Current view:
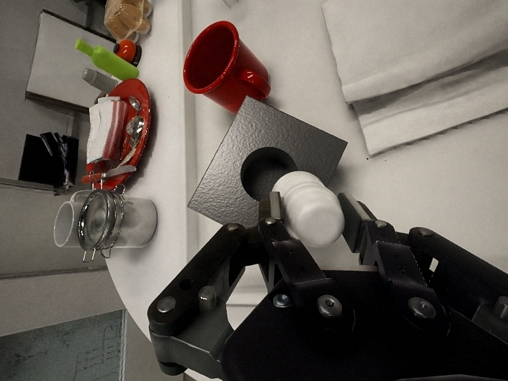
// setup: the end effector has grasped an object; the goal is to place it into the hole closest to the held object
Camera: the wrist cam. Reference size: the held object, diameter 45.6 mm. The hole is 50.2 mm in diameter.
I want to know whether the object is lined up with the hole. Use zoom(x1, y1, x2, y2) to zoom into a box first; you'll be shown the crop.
zoom(190, 60, 410, 280)
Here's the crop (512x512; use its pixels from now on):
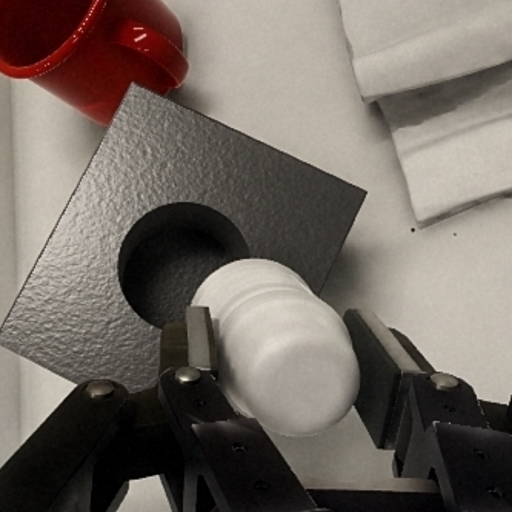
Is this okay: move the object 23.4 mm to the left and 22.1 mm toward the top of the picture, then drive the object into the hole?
Not yet. Swing the object's back end 17° toward the top of the picture, pivoting on its leading end. Then make that move, and push it straight in.
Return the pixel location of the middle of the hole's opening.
[184, 266]
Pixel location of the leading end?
[252, 323]
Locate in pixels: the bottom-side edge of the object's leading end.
[250, 385]
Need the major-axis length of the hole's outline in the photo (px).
134 px
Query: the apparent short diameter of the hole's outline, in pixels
131 px
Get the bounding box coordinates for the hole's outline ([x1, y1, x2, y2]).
[117, 202, 251, 333]
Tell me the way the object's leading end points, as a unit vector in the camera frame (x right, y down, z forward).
[0.02, -0.17, 0.99]
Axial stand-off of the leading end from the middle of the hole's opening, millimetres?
Unclear when looking along the axis: roughly 5 to 27 mm. A look from the side would help.
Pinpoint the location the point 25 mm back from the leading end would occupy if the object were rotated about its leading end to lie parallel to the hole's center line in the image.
[265, 314]
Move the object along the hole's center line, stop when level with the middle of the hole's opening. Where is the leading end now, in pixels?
[248, 325]
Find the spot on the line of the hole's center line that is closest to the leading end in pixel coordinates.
[185, 261]
